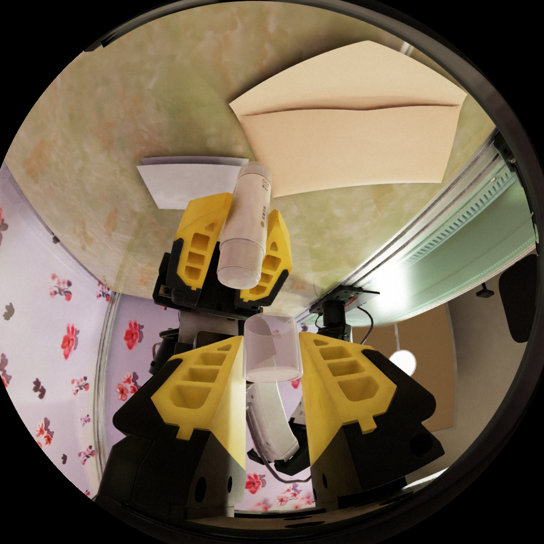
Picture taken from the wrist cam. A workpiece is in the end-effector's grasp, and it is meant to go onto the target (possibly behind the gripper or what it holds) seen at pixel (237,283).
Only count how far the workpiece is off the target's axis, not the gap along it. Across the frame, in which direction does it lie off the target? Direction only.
right
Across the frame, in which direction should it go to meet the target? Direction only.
left
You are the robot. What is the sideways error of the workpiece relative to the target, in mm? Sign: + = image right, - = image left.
+17.4 mm
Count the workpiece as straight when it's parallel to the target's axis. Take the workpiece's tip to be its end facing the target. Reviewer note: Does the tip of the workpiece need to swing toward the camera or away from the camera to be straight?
The tip needs to swing 17° toward the camera.
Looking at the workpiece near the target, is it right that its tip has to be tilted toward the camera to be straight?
Yes
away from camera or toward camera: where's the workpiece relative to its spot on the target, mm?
away from camera, 4.3 mm
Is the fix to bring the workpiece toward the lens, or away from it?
Toward the lens, 4.3 mm.
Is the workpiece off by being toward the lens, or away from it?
Away from the lens, 4.3 mm.
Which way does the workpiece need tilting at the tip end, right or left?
Right
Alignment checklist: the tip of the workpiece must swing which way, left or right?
right
